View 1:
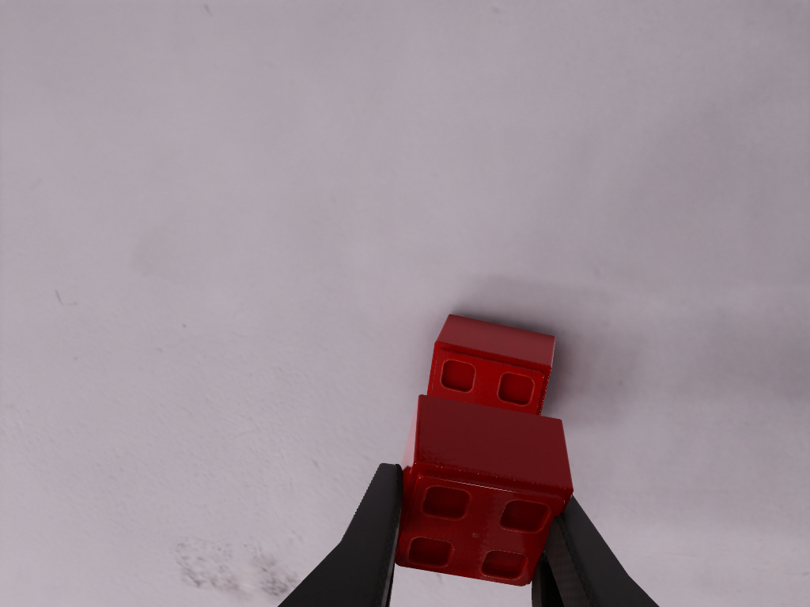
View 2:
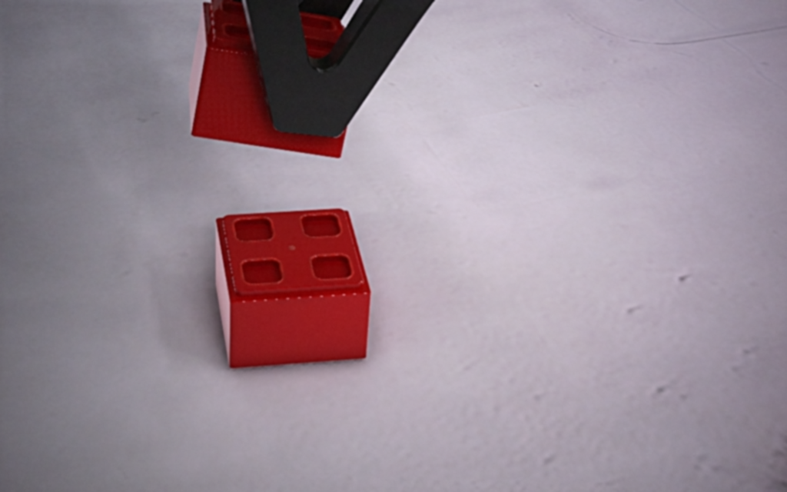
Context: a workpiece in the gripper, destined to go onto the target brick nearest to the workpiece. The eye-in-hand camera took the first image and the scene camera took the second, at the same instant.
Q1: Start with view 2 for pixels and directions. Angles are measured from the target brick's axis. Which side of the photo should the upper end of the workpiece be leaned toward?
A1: The left.

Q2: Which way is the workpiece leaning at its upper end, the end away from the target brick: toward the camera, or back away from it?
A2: Back away from it

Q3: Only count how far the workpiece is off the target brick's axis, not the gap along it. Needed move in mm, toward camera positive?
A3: 1.0 mm

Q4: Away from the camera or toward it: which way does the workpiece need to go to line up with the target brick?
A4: toward

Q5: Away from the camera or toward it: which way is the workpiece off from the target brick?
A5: away

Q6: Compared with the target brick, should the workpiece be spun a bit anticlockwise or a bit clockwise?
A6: anticlockwise

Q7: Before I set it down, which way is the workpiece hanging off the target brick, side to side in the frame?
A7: Left

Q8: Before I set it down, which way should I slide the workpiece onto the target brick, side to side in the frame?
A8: Right

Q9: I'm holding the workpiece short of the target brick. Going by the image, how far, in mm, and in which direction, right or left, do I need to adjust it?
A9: 7.1 mm, right
